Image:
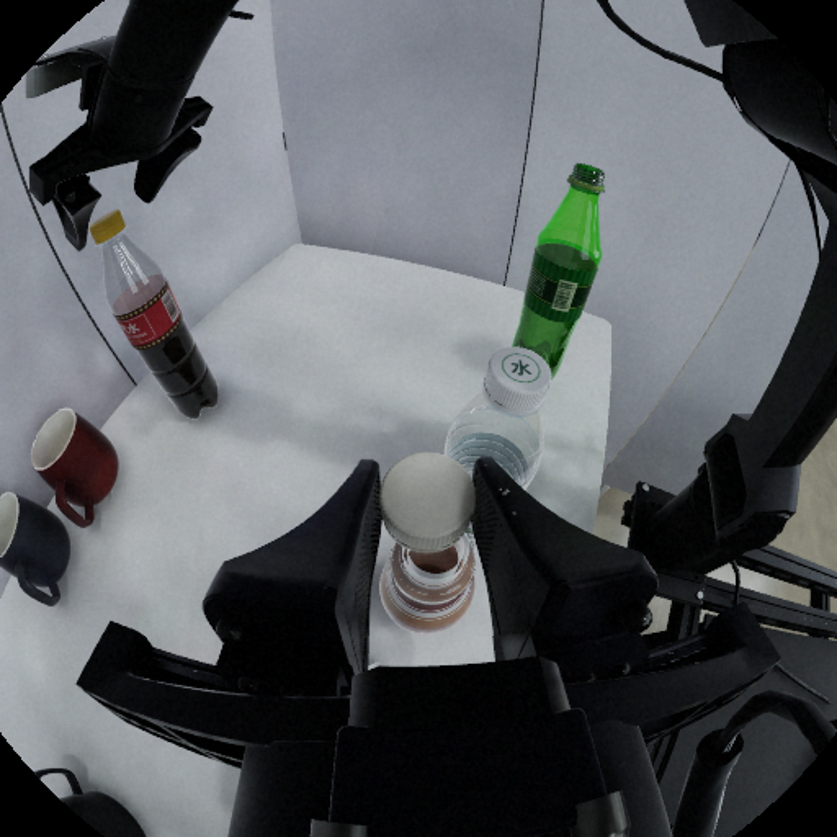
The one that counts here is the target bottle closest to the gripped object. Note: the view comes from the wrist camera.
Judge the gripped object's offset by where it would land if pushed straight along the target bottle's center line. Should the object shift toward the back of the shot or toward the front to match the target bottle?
Toward the front
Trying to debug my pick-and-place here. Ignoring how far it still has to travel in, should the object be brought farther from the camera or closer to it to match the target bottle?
Closer
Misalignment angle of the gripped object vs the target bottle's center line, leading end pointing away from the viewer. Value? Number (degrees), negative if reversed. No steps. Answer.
+0.2
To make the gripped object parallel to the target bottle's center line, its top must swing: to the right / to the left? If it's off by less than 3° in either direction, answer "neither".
neither
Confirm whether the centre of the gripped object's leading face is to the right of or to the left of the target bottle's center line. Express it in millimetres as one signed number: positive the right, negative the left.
-5
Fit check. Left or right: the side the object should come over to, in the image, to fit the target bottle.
Right
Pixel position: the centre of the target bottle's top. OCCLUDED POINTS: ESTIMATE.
[436, 546]
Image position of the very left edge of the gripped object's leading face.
[382, 504]
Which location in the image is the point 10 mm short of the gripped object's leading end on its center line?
[427, 499]
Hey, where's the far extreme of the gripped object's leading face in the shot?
[432, 471]
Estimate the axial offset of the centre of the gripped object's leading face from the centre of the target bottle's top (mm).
11
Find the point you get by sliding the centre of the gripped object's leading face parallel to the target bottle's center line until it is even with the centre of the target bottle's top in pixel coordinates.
[425, 520]
